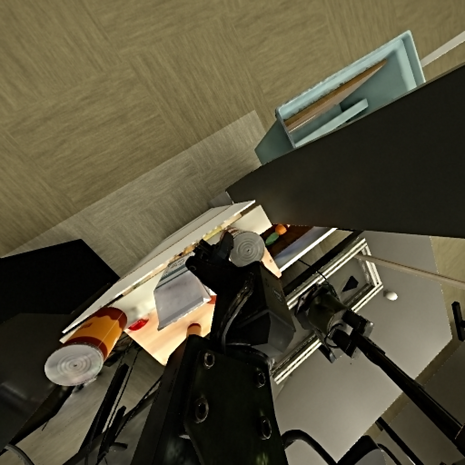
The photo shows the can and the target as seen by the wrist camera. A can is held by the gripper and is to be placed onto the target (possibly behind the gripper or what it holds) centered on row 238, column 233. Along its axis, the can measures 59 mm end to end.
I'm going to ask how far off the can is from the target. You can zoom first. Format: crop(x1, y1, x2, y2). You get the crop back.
crop(160, 160, 320, 320)
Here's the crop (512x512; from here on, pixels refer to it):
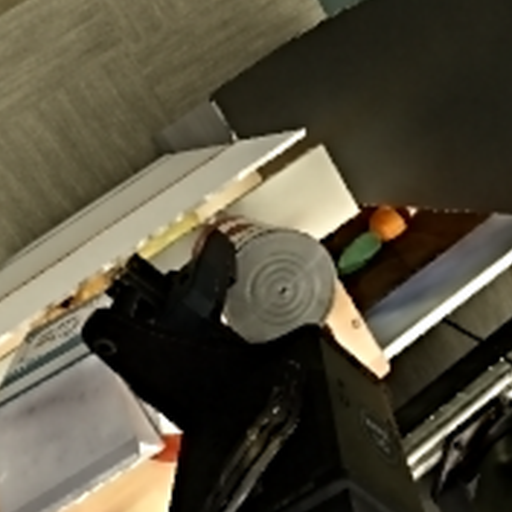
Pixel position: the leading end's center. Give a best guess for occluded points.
x=234, y=259
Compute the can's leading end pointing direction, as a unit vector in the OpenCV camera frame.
[-0.26, -0.12, 0.96]
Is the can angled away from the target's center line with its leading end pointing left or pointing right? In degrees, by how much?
Left, 1 degree
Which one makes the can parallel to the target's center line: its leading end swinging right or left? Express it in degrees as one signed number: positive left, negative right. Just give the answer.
-1
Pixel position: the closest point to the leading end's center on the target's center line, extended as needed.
x=235, y=252
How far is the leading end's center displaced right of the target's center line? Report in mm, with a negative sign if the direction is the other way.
0
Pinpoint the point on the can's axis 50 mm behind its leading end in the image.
x=271, y=284
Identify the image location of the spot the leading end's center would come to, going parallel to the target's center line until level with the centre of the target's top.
x=234, y=259
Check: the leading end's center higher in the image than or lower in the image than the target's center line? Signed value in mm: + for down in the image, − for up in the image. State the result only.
3
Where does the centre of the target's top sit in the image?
x=234, y=252
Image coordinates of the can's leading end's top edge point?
x=234, y=215
